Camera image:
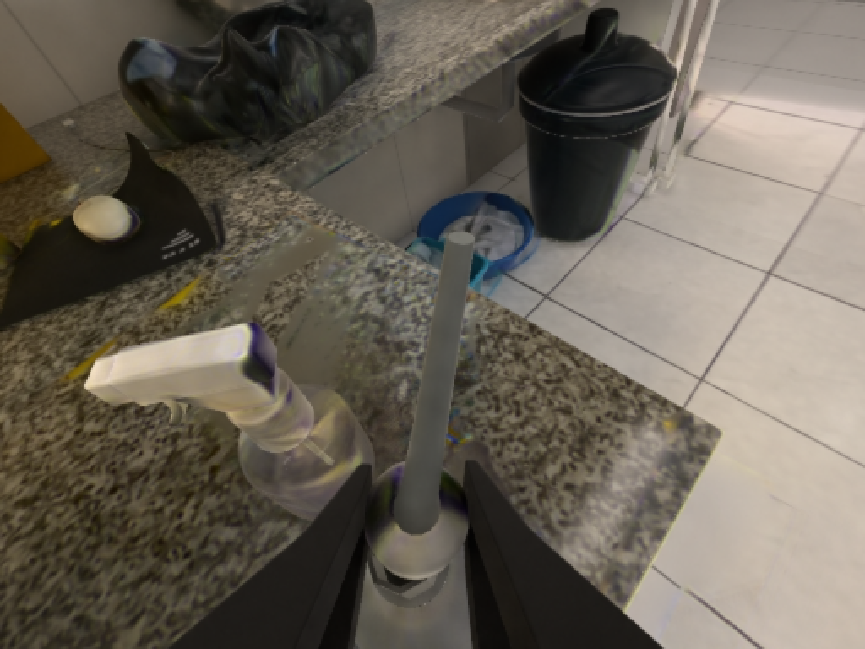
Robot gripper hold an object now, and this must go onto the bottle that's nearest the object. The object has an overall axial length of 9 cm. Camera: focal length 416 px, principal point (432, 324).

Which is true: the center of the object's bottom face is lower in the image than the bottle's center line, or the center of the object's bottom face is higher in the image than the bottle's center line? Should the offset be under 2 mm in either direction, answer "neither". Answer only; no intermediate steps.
Higher

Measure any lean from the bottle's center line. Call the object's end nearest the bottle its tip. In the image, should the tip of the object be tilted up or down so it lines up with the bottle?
down

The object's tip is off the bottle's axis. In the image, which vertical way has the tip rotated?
Up

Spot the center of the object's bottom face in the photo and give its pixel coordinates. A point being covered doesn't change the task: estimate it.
(416, 525)

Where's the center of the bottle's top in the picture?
(400, 550)

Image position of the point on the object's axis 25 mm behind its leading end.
(416, 508)

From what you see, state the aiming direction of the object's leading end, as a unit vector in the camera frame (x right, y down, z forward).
[-0.04, 0.56, 0.83]

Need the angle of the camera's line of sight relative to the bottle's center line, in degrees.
15

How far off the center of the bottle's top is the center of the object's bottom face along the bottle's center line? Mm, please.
Can't tell exactly from nearly end-on: roughly 0 to 6 mm. A look from the side would settle it.

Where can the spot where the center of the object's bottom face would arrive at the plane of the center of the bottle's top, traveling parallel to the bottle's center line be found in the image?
(418, 529)
